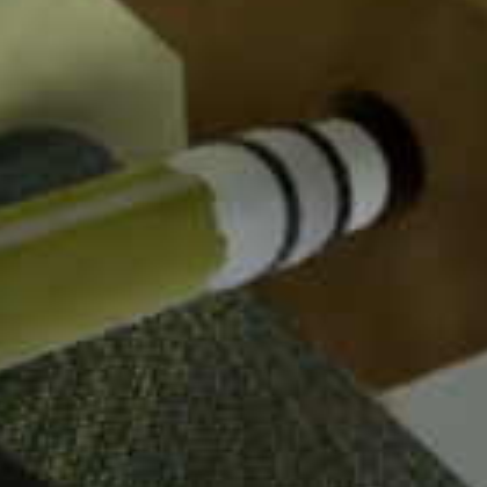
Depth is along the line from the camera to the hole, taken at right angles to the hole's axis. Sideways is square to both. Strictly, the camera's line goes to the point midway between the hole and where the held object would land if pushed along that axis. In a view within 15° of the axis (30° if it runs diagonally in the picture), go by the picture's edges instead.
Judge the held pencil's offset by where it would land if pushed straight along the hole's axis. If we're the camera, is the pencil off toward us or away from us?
away from us
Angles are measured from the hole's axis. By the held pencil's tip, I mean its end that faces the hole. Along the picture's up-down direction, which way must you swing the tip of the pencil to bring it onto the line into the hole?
Upward
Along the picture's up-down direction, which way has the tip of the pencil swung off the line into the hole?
Downward
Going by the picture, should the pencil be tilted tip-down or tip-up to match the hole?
tip-up
